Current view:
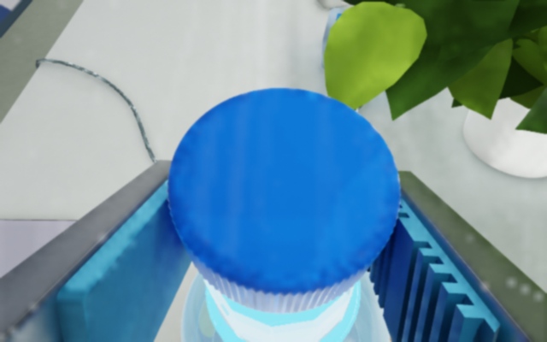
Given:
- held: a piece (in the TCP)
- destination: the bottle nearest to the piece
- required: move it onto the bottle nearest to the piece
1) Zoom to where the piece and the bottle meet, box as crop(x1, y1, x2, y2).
crop(140, 52, 430, 342)
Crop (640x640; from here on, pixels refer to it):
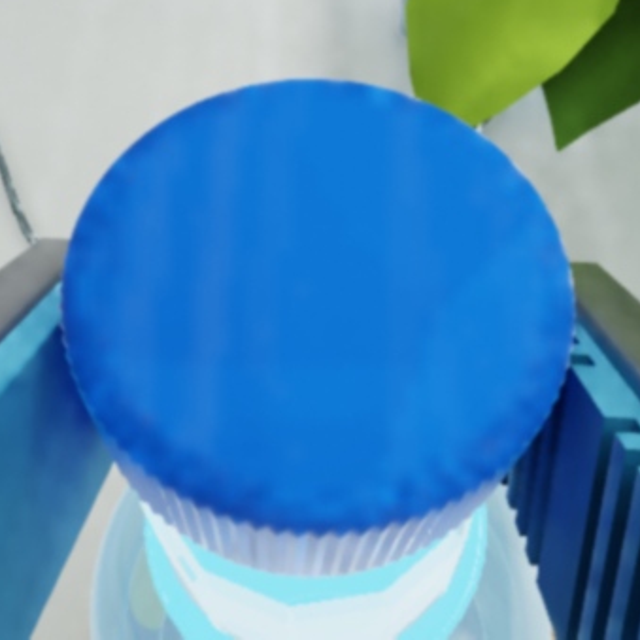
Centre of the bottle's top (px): x=309, y=434
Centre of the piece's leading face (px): x=309, y=364
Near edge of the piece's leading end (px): x=319, y=579
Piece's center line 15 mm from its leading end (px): x=316, y=293
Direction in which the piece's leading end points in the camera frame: [-0.02, 0.51, 0.86]
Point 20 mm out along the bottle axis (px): x=303, y=328
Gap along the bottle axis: 5.5 mm
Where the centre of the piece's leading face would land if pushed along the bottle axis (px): x=310, y=391
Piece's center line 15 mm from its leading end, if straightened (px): x=305, y=275

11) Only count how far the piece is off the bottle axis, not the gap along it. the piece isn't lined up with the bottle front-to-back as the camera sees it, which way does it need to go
forward, toward the camera

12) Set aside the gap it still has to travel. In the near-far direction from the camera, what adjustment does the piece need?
Move it nearer the camera.

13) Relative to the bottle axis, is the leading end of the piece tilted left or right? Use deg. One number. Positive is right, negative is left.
-3

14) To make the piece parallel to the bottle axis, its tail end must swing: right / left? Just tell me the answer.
Left

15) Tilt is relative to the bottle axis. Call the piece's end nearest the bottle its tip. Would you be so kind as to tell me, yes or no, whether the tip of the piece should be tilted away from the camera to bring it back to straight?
No
